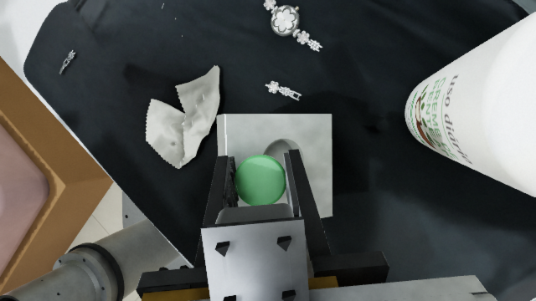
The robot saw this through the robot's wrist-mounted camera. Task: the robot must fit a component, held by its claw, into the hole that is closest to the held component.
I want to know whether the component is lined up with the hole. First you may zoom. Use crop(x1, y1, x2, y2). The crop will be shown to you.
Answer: crop(160, 80, 340, 260)
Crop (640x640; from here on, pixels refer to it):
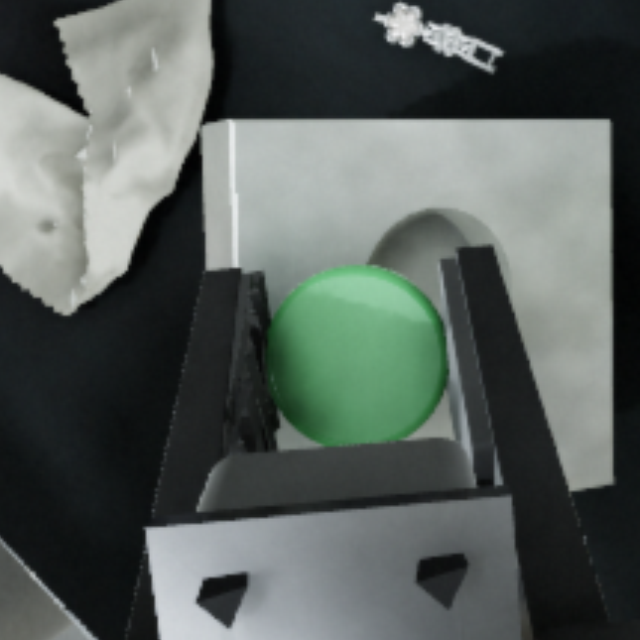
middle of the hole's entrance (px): (439, 290)
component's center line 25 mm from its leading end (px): (356, 359)
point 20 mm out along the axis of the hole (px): (485, 300)
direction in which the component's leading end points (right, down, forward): [0.01, 0.02, 1.00]
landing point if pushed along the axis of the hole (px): (342, 339)

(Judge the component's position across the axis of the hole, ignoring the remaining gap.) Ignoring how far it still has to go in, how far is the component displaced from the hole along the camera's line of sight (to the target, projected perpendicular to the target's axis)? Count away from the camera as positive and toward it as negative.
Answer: -18.4 mm

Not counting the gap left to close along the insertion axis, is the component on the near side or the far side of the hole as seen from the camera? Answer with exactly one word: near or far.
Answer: near

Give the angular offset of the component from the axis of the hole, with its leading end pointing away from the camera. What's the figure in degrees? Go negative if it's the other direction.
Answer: 25

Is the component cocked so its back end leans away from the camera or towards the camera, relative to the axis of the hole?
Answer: towards
